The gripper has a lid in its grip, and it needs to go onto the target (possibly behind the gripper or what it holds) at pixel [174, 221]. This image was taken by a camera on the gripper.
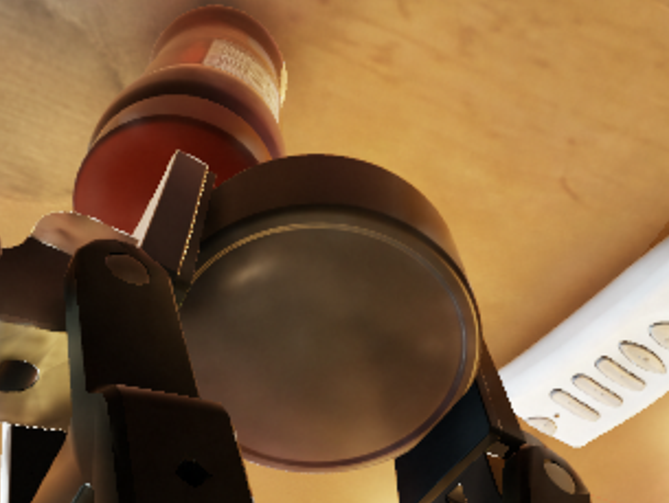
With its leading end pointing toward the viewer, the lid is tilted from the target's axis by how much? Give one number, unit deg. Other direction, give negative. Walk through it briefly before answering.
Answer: If it were straight, the lid would be seen about 32° from end-on
It's seen about 33° from end-on
Its back end leans 33 - 32 = 1° away from the viewer, so its leading end points toward the viewer
Answer: 1
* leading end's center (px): (313, 291)
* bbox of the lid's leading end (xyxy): [168, 152, 459, 401]
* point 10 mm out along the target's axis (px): (167, 244)
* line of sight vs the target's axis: 27°
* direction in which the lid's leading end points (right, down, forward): [0.03, -0.55, 0.83]
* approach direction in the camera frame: [0.01, -0.54, 0.84]
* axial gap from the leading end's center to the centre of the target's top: 22.5 mm
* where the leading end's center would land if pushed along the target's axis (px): (309, 231)
